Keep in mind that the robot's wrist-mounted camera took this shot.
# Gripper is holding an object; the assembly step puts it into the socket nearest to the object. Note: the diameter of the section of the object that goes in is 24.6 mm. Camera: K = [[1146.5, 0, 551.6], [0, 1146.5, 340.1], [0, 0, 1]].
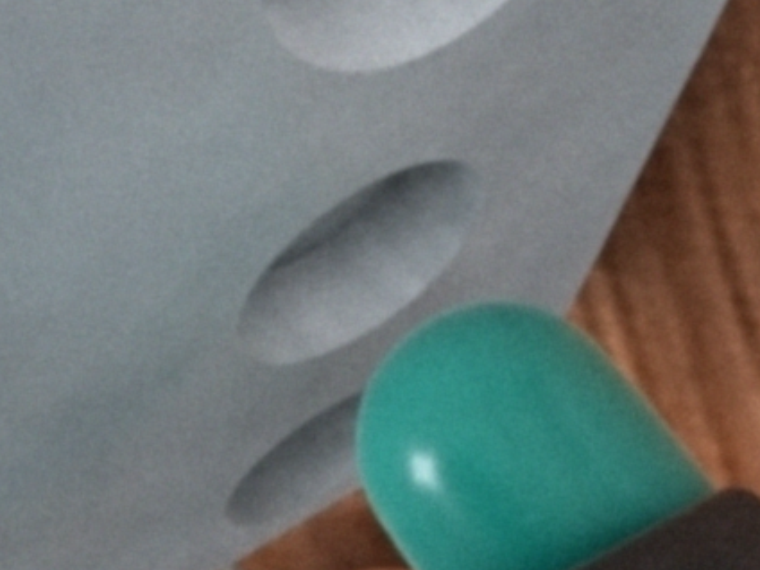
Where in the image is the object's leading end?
(412, 331)

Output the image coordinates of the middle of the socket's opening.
(366, 267)

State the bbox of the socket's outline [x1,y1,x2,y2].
[236, 160, 485, 364]

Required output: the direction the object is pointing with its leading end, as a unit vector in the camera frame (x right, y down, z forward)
[-0.62, -0.79, 0.01]

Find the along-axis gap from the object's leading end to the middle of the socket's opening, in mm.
12

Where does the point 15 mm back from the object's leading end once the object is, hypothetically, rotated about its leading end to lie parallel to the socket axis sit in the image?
(515, 462)

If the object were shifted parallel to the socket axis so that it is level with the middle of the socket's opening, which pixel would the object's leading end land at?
(335, 232)

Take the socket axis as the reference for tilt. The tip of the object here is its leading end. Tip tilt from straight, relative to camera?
15.1° toward the camera.

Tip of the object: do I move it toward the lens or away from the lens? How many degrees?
Away from the lens, 15.1°

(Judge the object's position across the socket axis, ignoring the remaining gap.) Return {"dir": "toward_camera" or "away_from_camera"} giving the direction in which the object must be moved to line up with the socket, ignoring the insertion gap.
{"dir": "away_from_camera"}

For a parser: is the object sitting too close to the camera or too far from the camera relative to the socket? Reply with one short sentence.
It is too close to the camera.
